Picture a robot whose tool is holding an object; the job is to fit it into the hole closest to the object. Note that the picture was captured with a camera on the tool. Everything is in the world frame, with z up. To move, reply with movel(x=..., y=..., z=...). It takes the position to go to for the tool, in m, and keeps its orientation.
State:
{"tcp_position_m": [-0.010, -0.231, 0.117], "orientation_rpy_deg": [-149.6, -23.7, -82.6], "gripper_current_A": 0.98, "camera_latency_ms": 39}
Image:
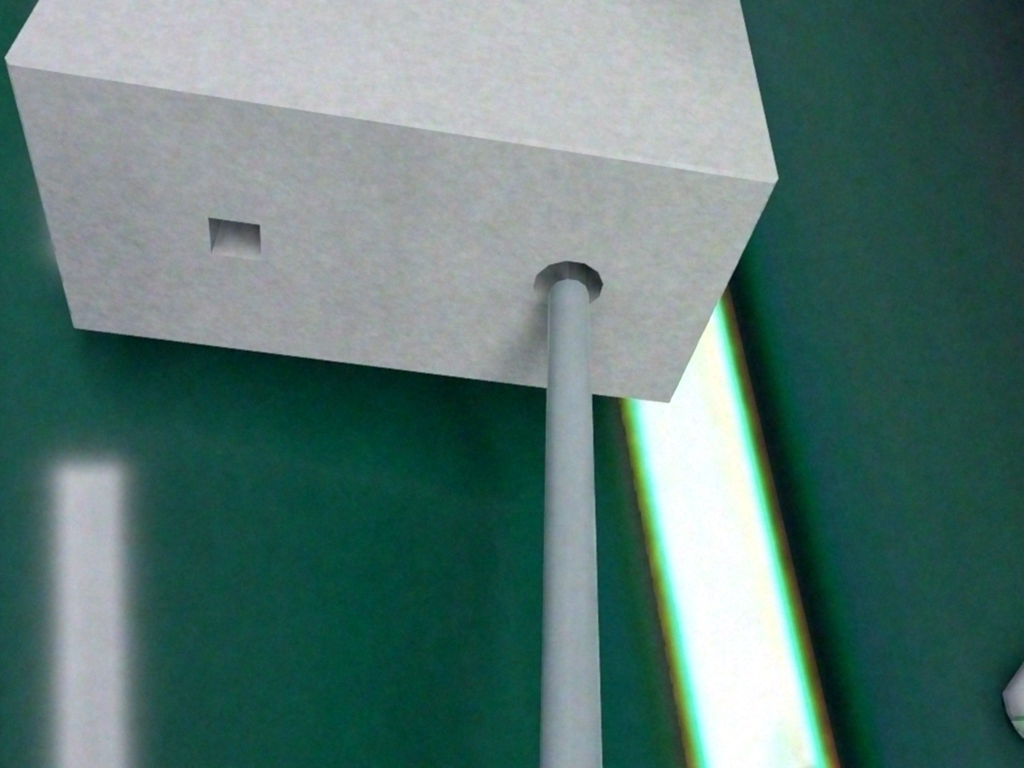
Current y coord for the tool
-0.231 m
